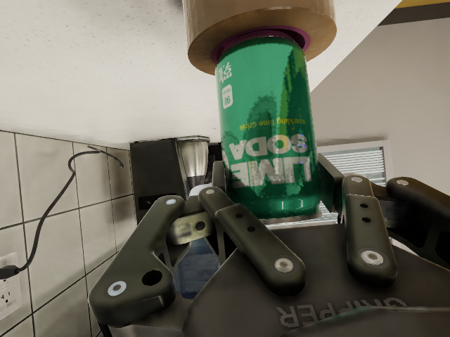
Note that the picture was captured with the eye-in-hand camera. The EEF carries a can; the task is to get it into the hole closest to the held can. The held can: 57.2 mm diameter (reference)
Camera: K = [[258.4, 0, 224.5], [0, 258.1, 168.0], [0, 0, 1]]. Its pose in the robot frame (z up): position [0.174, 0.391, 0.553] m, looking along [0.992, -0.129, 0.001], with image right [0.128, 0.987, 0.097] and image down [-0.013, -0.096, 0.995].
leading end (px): (257, 52)
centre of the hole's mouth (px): (259, 52)
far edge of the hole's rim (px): (260, 68)
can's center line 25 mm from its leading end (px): (261, 89)
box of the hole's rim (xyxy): [215, 28, 304, 69]
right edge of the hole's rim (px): (304, 44)
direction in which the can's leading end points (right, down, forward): [-0.09, -0.99, 0.10]
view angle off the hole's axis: 67 degrees
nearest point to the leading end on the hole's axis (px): (259, 56)
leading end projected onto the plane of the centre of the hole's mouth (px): (257, 49)
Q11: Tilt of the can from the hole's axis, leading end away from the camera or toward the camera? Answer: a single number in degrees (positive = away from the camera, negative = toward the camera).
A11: 6
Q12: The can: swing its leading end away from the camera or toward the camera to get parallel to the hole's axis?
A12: toward
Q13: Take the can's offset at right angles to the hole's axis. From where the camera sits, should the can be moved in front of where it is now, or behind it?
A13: behind
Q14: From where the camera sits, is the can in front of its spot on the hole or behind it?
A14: in front
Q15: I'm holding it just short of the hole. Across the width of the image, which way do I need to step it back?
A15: To the right.
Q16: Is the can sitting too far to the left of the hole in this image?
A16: Yes
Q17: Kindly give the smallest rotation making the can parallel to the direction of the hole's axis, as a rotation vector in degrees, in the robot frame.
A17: [0, 6, 0]
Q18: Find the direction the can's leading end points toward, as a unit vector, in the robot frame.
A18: [0.10, 0.00, -0.99]
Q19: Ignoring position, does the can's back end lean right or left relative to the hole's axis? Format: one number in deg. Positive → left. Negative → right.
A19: 0
